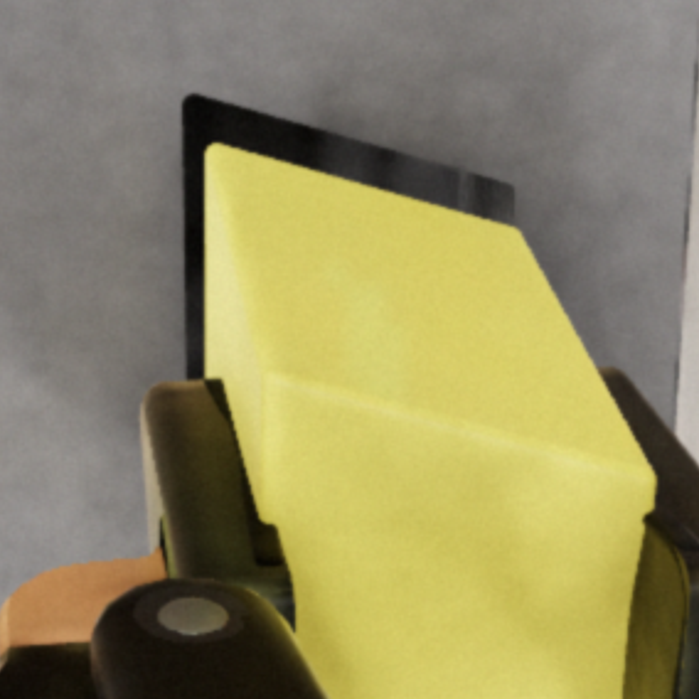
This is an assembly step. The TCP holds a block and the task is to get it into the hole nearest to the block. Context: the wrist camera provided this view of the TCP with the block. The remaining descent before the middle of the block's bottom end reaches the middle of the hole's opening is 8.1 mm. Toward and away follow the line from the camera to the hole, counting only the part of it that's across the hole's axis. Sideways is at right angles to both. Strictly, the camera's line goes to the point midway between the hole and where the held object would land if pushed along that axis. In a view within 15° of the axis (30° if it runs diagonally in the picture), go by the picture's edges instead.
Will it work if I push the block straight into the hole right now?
No. Tilt the block's back end 5.4 deg to the near side, pivoting on its leading end. Then slide it straight in.
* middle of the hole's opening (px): (347, 355)
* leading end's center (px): (357, 387)
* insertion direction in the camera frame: [0.01, -0.31, 0.95]
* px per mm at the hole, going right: 11.0
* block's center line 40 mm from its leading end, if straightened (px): (444, 619)
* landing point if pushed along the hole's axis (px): (343, 352)
